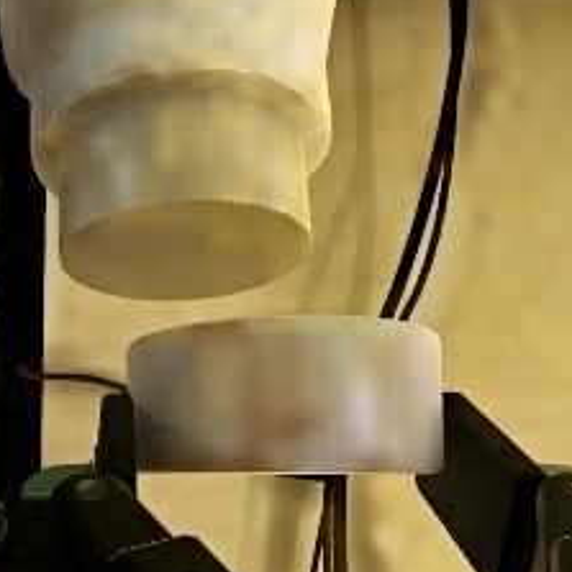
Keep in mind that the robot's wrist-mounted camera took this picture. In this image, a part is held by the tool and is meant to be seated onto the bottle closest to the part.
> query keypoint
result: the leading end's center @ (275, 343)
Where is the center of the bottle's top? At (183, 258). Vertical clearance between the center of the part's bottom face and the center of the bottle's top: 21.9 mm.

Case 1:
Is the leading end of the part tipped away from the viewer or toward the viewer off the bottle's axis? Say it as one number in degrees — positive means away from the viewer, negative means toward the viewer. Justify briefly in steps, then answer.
If it were straight, the part would be seen about 74° from end-on
It's seen about 81° from end-on
Its tail end leans 81 - 74 = 7° away from the viewer, so its leading end points toward the viewer
Answer: -7
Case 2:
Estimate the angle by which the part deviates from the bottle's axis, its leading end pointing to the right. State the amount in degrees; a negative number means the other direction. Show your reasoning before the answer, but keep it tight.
Leading end at (275, 343)
20 mm back along its center line: (279, 440)
If it were straight, that would be at (283, 439)
The difference has a component of 4.2 px to the left
At about 5.11 px/mm, that's 4.2 / 5.11 = 0.8 mm
Its tail end leans asin(0.8 / 20) = 2° that way, so its leading end points to the right
Answer: 2
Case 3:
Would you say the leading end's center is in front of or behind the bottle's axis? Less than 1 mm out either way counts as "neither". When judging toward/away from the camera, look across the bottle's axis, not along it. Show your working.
Leading end at (275, 343), bottle at (183, 258)
Gap along the axis ≈ 21.9 mm
Pushed straight on, it lands at (267, 245)
Its miss has a component of 5.7 px toward the viewer
Scale that way ≈ 1.82 px/mm
Offset = 5.7 / 1.82 = 3.1 mm
Answer: in front
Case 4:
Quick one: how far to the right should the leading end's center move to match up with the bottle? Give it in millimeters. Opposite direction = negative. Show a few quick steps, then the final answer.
Leading end at (275, 343), bottle at (183, 258)
Gap along the axis ≈ 21.9 mm
Pushed straight on, it lands at (267, 245)
Its miss has a component of 84.9 px to the right
Scale that way ≈ 4.67 px/mm
Offset = 84.9 / 4.67 = 18.2 mm
Answer: -18.2
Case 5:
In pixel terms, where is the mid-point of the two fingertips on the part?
(272, 426)
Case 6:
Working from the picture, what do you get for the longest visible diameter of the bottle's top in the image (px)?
251 px
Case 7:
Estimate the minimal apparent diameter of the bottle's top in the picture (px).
99 px
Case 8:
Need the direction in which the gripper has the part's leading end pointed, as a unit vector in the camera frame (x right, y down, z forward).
[0.00, -0.99, 0.15]
